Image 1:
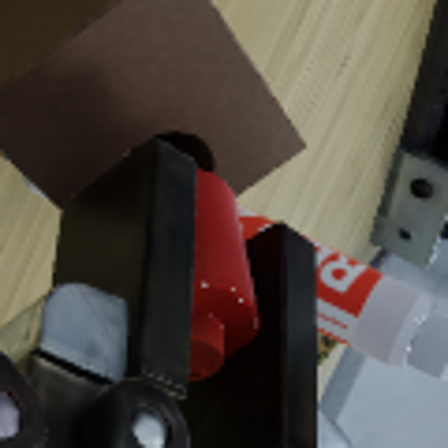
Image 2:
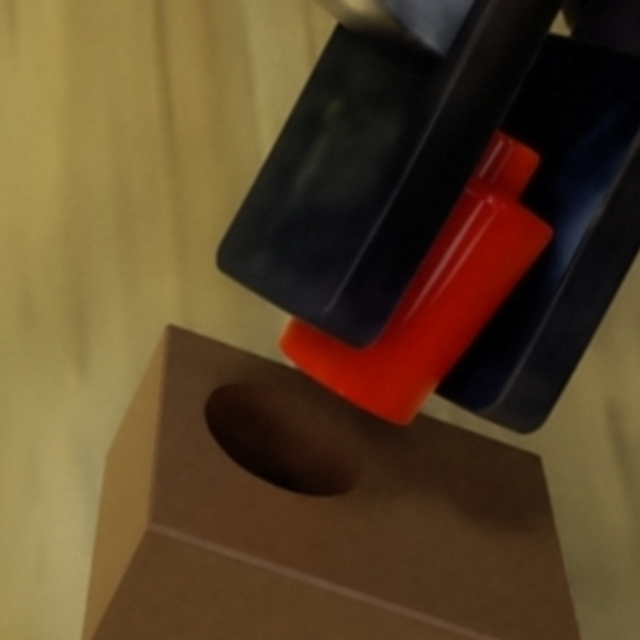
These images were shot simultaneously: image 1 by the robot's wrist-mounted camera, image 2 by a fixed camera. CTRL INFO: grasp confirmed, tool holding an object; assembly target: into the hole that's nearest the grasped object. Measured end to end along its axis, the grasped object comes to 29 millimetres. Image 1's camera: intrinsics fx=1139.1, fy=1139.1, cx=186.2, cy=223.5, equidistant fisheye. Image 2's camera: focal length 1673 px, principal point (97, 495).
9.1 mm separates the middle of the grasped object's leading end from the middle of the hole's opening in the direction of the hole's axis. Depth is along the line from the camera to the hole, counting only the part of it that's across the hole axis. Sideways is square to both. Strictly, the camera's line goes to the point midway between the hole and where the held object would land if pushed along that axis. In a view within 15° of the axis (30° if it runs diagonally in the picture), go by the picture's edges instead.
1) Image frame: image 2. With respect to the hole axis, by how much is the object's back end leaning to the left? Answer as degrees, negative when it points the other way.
-4
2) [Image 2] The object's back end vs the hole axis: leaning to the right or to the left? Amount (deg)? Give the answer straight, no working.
Right, 4°
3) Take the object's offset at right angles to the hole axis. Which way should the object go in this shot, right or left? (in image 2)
It should go left.
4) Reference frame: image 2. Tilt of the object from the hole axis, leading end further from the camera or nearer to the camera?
Nearer
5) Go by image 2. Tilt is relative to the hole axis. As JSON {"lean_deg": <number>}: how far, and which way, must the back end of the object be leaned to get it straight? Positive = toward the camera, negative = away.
{"lean_deg": 20}
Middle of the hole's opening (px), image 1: (161, 180)
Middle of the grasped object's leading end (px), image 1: (183, 206)
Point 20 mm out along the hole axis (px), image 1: (214, 269)
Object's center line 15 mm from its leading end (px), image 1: (186, 283)
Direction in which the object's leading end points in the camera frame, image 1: [-0.04, -0.70, 0.71]
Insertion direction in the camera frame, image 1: [-0.39, -0.65, 0.66]
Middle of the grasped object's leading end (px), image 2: (342, 384)
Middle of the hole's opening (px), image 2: (283, 438)
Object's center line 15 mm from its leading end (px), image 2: (424, 255)
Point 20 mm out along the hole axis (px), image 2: (367, 283)
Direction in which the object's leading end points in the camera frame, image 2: [-0.49, 0.82, 0.28]
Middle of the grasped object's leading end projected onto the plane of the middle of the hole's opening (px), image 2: (304, 451)
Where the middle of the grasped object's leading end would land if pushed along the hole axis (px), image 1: (159, 167)
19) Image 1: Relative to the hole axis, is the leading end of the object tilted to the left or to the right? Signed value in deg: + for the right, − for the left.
19
